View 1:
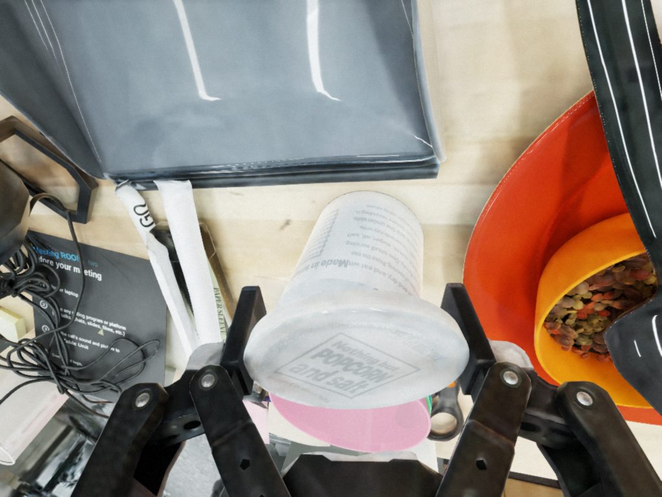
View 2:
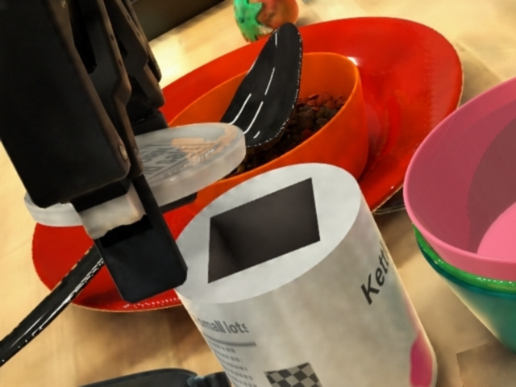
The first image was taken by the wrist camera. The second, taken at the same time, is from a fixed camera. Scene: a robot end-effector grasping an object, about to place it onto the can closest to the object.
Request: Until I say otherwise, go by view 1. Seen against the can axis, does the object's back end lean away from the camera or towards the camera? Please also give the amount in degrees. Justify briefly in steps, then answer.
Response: Leading end at (353, 351)
10 mm back along its center line: (355, 378)
If it were straight, that would be at (348, 375)
The difference has a component of 2.4 px away from the camera
At about 1.65 px/mm, that's 2.4 / 1.65 = 1.5 mm
Its back end leans asin(1.5 / 10) = 9° that way, so its leading end points towards the camera
Answer: 9° away
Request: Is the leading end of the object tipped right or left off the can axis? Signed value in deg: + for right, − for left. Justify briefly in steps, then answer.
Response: Leading end at (353, 351)
10 mm back along its center line: (355, 378)
If it were straight, that would be at (348, 375)
The difference has a component of 7.2 px right
At about 2.91 px/mm, that's 7.2 / 2.91 = 2.5 mm
Its back end leans asin(2.5 / 10) = 14° that way, so its leading end points left
Answer: -14
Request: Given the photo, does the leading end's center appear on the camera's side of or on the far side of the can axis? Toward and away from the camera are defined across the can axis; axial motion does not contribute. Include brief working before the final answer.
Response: View 1: leading end at (353, 351), can at (344, 335)
View 2: leading end at (139, 180), can at (261, 228)
Let g be the gap along the axis, d the offset away from view 1's camera, and s the offset to the right in view 1
s ≈ 5.5 mm
In view 1 it looks 4.6 mm out along the axis: 0.78 g + 0.62 d - 0.01 s = 4.6
In view 2 it looks -29.2 mm across the axis (right is positive): 0.95 d + 0.3 s = -29.2
Solving: g = 31.8 mm, d = -32.5 mm
Answer: camera's side
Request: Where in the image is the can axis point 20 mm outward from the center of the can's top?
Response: (335, 369)
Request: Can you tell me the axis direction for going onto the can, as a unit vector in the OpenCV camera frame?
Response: [0.23, -0.58, 0.78]
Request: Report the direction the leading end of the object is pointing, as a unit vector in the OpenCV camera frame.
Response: [0.00, -0.73, 0.69]
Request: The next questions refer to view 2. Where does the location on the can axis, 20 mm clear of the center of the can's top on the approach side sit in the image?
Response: (237, 184)
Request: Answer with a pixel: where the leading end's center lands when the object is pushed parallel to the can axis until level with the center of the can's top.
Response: (181, 248)
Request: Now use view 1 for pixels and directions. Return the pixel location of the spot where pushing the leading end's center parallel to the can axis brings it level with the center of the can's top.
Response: (367, 293)
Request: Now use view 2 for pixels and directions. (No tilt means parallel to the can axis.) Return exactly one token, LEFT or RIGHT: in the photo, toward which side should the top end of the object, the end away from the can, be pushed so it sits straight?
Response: LEFT
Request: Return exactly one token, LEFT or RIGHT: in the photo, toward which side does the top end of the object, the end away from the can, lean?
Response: RIGHT
